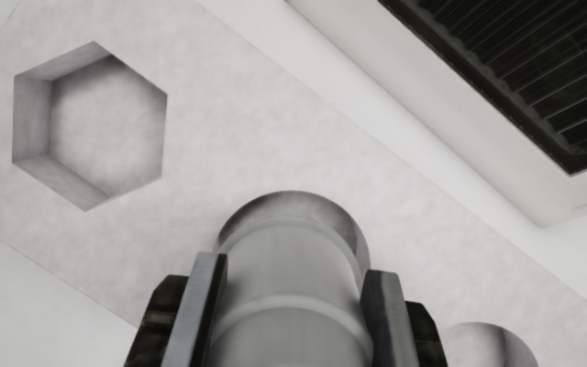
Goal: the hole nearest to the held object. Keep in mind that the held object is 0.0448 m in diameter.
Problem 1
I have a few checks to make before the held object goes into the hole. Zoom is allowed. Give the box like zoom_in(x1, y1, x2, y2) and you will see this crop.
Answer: zoom_in(70, 17, 420, 367)
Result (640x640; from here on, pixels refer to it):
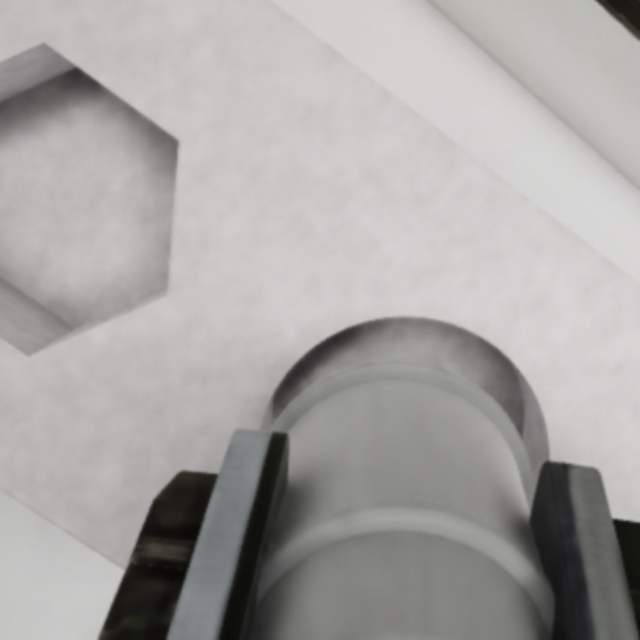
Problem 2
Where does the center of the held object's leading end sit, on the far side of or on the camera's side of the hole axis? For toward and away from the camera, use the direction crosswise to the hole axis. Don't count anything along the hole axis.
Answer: far side
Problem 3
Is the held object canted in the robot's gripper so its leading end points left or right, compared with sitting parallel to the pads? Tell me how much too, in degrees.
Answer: 0 deg
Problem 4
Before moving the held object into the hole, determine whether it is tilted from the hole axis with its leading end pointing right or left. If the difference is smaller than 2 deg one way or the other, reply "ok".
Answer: ok
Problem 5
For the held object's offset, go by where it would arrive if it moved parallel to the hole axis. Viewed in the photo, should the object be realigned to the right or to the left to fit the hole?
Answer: Right
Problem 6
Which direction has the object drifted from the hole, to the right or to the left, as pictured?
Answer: It has drifted to the left.
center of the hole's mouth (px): [404, 461]
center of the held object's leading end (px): [393, 491]
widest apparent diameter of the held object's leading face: 275 px
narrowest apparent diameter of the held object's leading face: 260 px
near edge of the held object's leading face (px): [379, 357]
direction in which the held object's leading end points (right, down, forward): [-0.03, -0.16, 0.99]
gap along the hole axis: 5.4 mm
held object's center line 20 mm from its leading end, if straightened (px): [397, 544]
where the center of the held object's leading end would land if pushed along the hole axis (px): [392, 479]
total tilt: 1 deg
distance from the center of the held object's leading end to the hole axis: 3.8 mm
